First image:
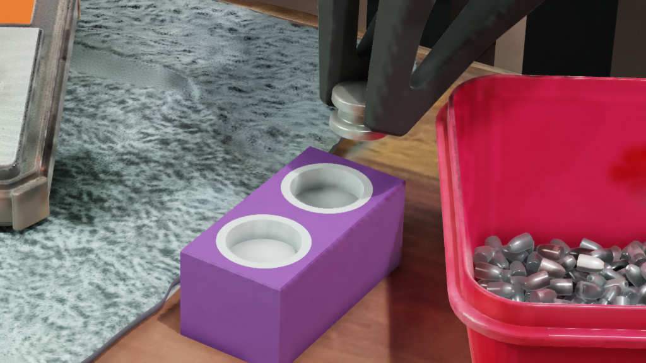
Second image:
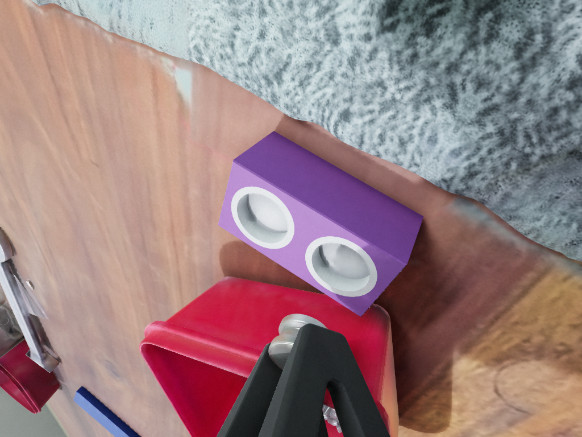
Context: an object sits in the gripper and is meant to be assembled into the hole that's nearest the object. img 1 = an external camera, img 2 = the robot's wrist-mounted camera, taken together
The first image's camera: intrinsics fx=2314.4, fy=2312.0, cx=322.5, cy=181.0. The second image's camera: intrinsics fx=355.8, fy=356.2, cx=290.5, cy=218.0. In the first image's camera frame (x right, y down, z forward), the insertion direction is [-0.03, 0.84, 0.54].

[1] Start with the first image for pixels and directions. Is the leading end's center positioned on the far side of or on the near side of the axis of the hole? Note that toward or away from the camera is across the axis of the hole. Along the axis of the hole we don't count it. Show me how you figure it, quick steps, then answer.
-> The first image: leading end at (359,127), hole at (326,187)
The second image: leading end at (306,331), hole at (339,267)
Let g be the gap along the axis, d the offset away from the first image's camera, and s the offset to the right in the first image
s ≈ 8.5 mm
In the first image it looks 16.8 mm out along the axis: 0.84 g + 0.54 d = 16.8
In the second image it looks 0.8 mm across the axis (right is positive): 0.89 d + 0.47 s = 0.8
Solving: g = 22.3 mm, d = -3.6 mm
Answer: near side

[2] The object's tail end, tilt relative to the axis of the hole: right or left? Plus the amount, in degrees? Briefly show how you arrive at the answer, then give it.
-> Leading end at (359,127)
10 mm back along its center line: (363,94)
If it were straight, that would be at (361,96)
The difference has a component of 1.7 px right
At about 3.69 px/mm, that's 1.7 / 3.69 = 0.5 mm
Its tail end leans asin(0.5 / 10) = 3° that way, so its leading end points left
Answer: right, 3 degrees

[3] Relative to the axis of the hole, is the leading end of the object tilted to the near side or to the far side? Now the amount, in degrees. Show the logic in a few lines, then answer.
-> If it were straight, the object would be seen about 59° from end-on
It's seen about 64° from end-on
Its tail end leans 64 - 59 = 5° to the far side, so its leading end points to the near side
Answer: near side, 5 degrees

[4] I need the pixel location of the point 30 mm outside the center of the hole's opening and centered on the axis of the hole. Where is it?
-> (330,95)

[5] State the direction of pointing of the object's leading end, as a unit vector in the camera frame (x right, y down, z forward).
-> [-0.08, 0.89, 0.46]

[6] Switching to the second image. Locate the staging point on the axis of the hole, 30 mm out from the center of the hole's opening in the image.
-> (301,334)

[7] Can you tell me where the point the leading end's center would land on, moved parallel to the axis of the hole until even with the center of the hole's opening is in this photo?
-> (332,284)

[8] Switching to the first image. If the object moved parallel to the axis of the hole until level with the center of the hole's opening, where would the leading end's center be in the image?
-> (356,196)
